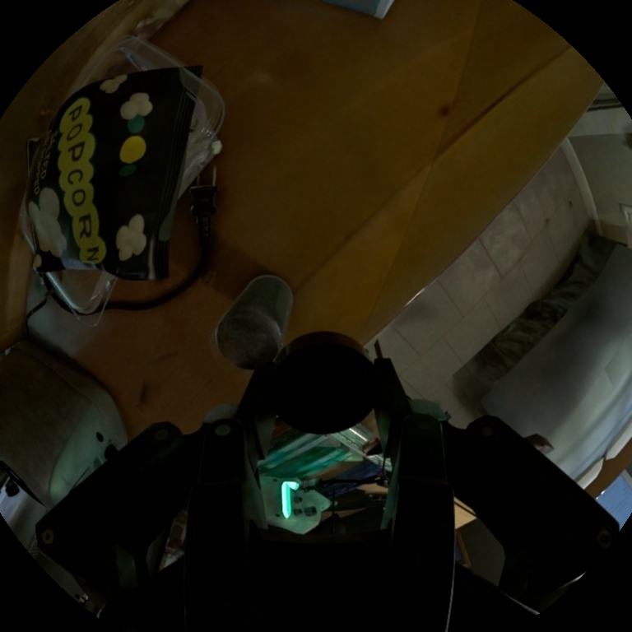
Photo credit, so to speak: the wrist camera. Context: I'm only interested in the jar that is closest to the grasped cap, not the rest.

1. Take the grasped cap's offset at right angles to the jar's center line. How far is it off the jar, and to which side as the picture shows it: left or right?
40.3 mm to the right

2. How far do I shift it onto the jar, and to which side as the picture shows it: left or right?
40.3 mm to the left

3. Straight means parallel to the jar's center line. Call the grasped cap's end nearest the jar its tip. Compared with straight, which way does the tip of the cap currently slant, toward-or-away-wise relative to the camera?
Away from the camera

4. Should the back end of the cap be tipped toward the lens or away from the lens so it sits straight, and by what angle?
Away from the lens, 5°

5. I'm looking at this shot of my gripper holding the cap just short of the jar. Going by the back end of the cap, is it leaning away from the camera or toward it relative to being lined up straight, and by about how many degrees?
Toward the camera, 5°

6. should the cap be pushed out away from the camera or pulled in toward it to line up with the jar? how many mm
pushed out away from the camera, 12.8 mm

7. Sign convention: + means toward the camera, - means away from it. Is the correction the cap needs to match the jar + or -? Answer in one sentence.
The correction is -.

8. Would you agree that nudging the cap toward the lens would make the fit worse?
Yes
